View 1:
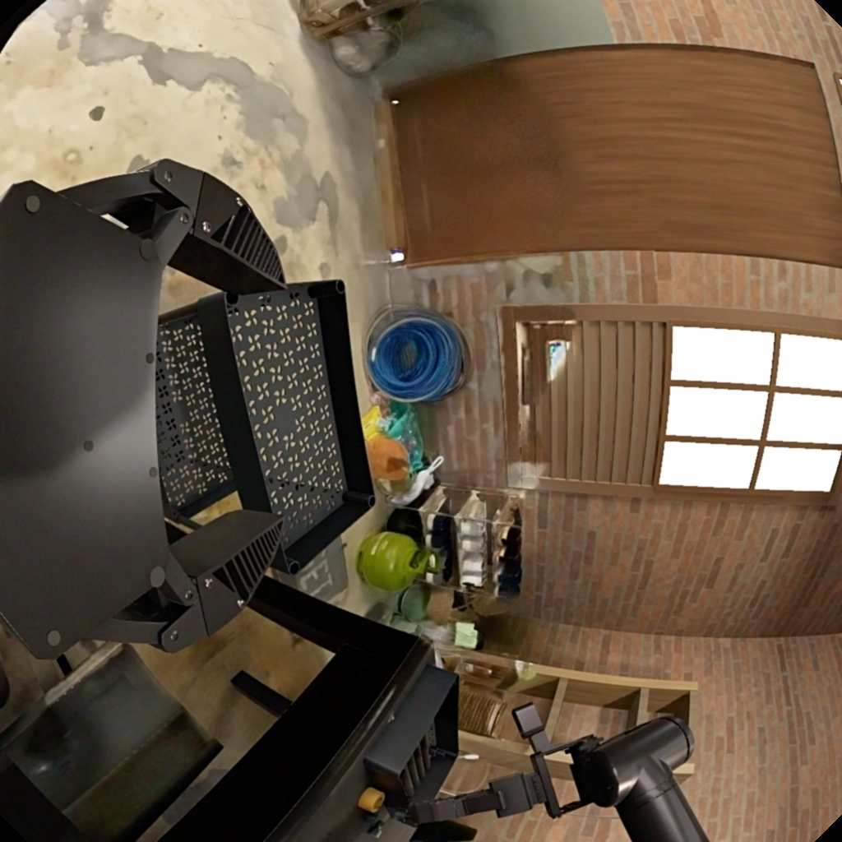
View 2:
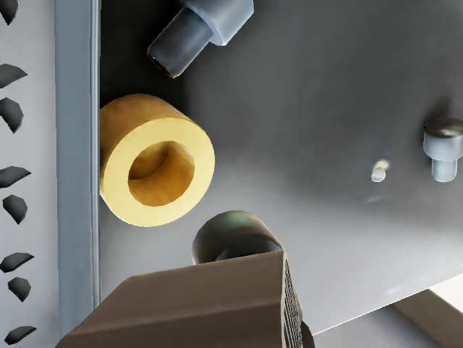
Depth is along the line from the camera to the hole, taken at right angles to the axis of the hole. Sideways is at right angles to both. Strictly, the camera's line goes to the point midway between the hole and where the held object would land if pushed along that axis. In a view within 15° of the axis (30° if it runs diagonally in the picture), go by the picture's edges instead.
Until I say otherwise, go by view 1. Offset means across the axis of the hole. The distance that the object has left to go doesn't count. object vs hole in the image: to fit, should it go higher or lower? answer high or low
high
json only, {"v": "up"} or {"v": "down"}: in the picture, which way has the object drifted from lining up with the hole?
{"v": "down"}
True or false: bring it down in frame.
False
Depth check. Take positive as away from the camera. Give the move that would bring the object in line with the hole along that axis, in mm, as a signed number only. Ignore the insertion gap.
+7.2
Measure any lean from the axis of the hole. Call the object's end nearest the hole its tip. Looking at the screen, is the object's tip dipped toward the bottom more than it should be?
Yes
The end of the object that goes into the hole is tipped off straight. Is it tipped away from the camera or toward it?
toward
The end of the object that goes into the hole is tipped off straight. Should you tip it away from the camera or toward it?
away
